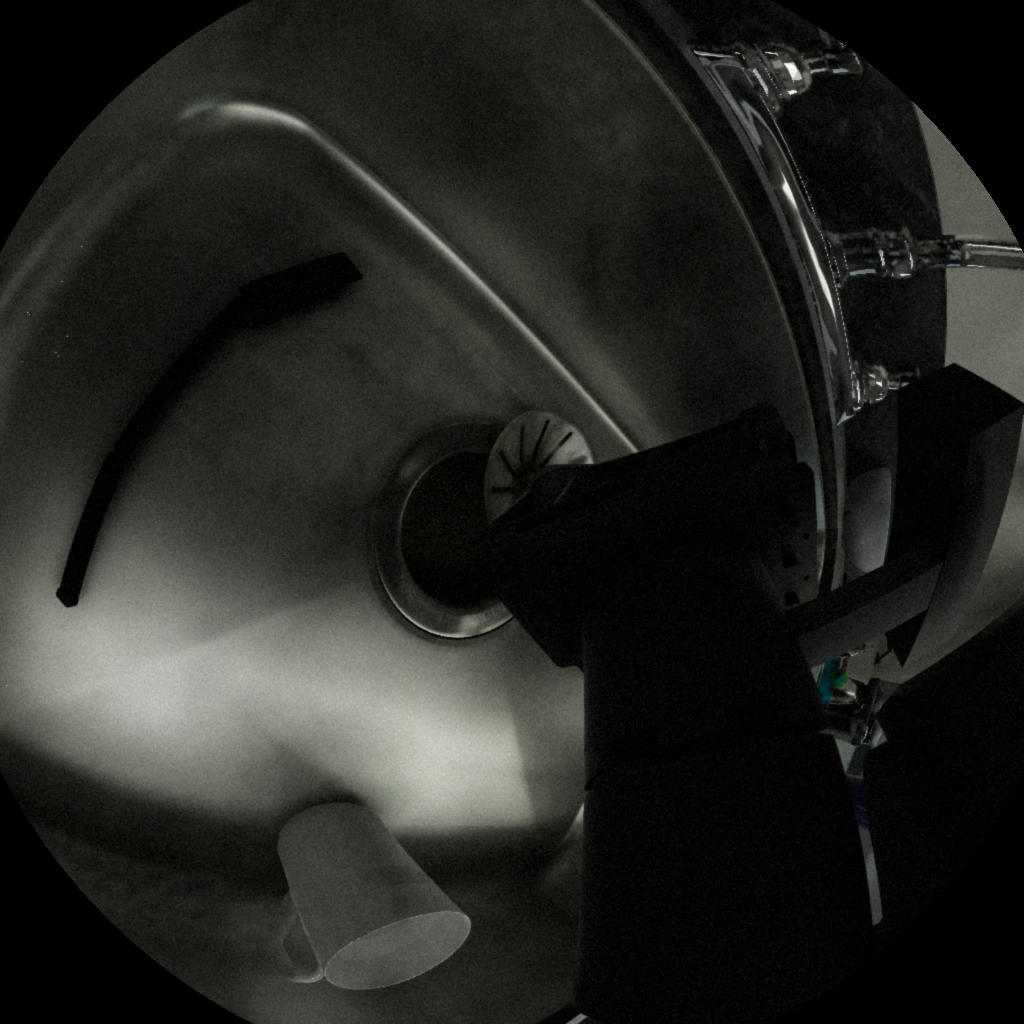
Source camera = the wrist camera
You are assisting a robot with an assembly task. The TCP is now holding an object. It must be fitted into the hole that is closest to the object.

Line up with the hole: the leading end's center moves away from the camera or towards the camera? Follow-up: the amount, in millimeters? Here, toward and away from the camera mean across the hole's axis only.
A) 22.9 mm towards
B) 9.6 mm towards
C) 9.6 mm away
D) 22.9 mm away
A
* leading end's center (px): (530, 487)
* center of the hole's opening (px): (479, 533)
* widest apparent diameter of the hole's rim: 226 px
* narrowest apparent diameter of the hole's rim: 187 px
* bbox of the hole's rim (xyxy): [369, 418, 559, 642]
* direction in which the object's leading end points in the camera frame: [-0.65, -0.08, 0.76]
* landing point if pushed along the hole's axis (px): (519, 487)
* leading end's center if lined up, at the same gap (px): (489, 535)
